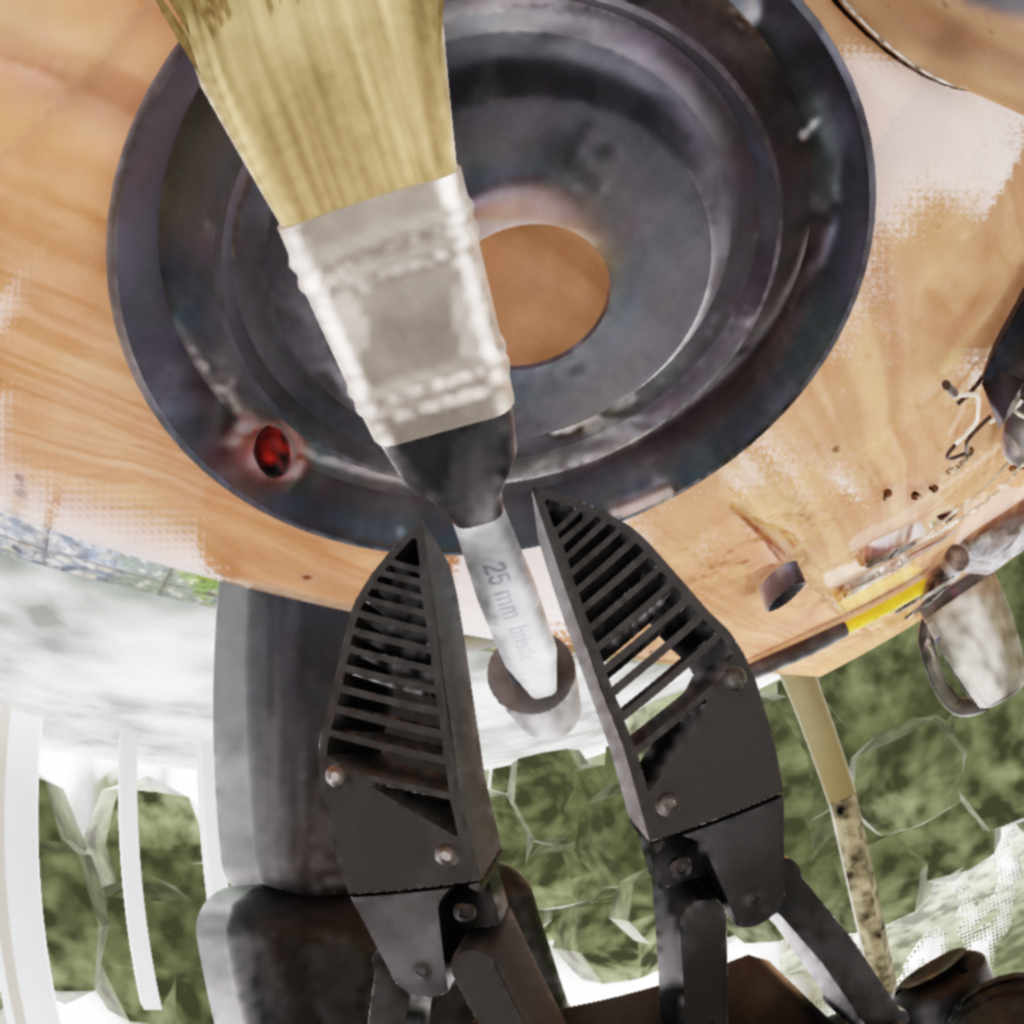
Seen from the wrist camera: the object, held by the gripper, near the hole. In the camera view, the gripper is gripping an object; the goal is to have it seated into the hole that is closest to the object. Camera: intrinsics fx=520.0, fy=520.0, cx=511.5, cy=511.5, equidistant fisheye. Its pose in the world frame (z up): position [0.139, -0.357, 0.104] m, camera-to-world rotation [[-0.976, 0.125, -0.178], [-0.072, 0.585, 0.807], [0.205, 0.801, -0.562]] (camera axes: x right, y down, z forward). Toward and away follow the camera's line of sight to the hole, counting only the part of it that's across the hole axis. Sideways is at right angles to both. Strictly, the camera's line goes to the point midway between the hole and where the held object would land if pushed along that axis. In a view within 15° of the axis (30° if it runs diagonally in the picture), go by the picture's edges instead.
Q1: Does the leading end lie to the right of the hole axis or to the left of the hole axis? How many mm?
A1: right, 1.3 mm
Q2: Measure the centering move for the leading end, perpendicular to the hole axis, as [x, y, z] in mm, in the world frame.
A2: [2.7, 0.6, -8.0]
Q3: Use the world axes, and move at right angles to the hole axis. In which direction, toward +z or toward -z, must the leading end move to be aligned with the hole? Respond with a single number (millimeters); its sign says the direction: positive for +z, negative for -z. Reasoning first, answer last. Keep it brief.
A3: Move to the right ≈ -1.3 mm, along [-0.96, -0.23, -0.18]
Move away from the viewer ≈ 8.4 mm, along [0.17, 0.04, -0.98]
z: -1.3 × -0.18 + 8.4 × -0.98 = -8.0 mm
Final answer: -8.0
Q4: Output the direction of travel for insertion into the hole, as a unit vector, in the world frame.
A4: [-0.23, 0.97, 0.00]
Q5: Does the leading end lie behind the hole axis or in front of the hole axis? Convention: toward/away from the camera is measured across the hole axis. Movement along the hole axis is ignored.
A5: in front
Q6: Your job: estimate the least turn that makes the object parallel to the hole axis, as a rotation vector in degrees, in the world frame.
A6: [-6, -1, 0]
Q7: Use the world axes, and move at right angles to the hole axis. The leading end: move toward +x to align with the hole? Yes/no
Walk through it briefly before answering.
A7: Move to the right ≈ -1.3 mm, along [-0.96, -0.23, -0.18]
Move away from the viewer ≈ 8.4 mm, along [0.17, 0.04, -0.98]
x: -1.3 × -0.96 + 8.4 × 0.17 = 2.7 mm
Final answer: yes
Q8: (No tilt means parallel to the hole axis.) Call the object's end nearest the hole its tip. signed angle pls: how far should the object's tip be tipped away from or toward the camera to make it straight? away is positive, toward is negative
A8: +6°
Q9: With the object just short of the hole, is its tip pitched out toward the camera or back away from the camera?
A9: Out toward the camera
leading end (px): x=542, y=688
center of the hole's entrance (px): x=530, y=671
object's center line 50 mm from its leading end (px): x=517, y=622
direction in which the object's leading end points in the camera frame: [0.17, 0.62, 0.76]
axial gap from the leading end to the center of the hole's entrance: 3.4 mm
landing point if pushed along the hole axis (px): x=543, y=691
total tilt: 6 degrees
